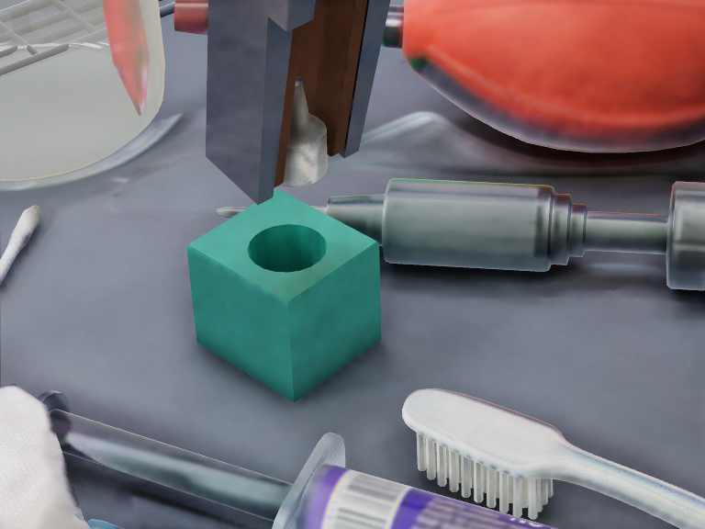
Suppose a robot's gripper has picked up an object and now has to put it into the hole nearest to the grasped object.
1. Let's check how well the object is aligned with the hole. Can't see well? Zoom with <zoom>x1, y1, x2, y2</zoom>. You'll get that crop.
<zoom>180, 80, 460, 360</zoom>
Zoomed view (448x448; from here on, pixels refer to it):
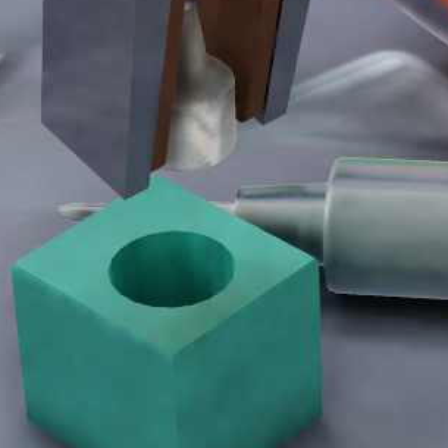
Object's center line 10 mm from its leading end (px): (180, 72)
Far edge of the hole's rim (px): (169, 230)
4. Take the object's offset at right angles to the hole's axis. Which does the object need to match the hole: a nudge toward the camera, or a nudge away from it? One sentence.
It needs a nudge away from the camera.
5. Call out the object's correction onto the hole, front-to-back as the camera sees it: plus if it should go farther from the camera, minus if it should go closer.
+3.8 mm
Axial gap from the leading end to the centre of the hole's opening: 22.2 mm
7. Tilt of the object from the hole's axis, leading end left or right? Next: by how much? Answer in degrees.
Left, 1°
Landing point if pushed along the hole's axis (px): (191, 285)
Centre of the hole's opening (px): (171, 268)
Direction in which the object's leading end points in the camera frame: [0.01, 0.80, 0.61]
